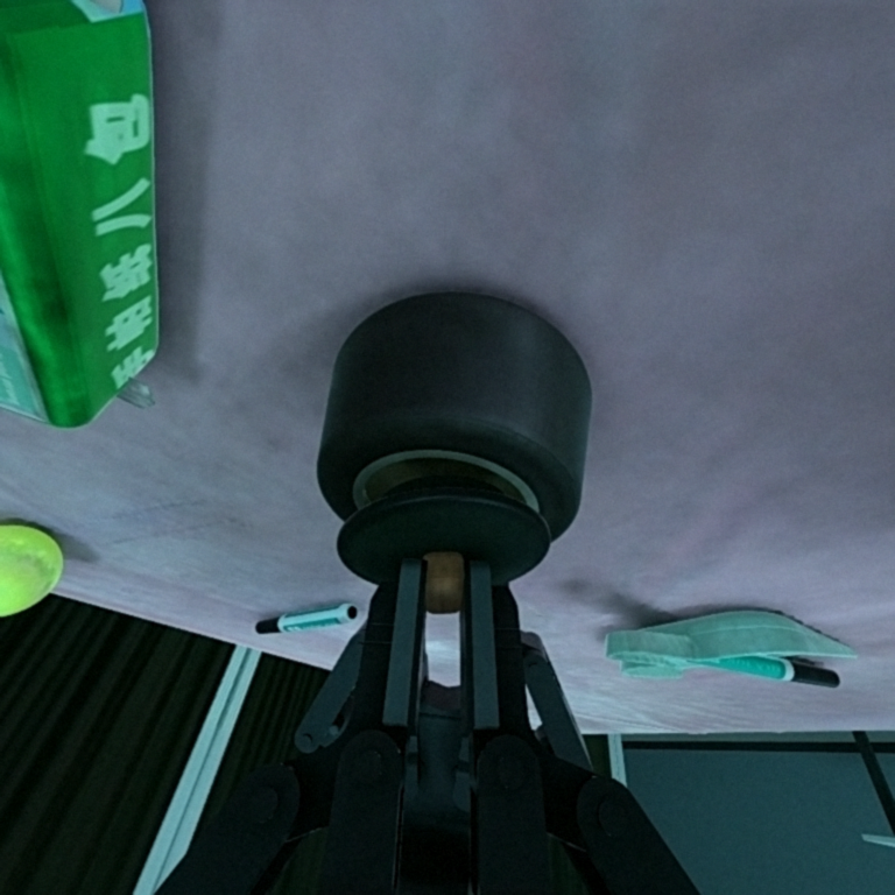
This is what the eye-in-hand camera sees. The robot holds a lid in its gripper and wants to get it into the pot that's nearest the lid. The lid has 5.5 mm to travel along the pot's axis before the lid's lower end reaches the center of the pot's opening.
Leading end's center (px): [443, 514]
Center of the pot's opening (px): [444, 509]
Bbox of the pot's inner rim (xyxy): [362, 457, 528, 548]
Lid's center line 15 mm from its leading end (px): [444, 560]
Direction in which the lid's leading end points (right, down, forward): [-0.03, -0.77, 0.64]
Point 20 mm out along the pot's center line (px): [435, 567]
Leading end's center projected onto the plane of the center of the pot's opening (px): [445, 499]
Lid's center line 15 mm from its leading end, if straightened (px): [436, 560]
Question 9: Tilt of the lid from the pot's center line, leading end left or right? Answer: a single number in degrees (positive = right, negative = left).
-9
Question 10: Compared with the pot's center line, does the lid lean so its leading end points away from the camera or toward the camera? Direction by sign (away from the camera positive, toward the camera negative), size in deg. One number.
+1
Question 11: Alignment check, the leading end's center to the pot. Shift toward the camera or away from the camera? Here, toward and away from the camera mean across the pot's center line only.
Away
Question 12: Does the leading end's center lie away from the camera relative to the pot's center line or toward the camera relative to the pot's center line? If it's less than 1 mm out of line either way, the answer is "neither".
Toward
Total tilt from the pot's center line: 9 degrees
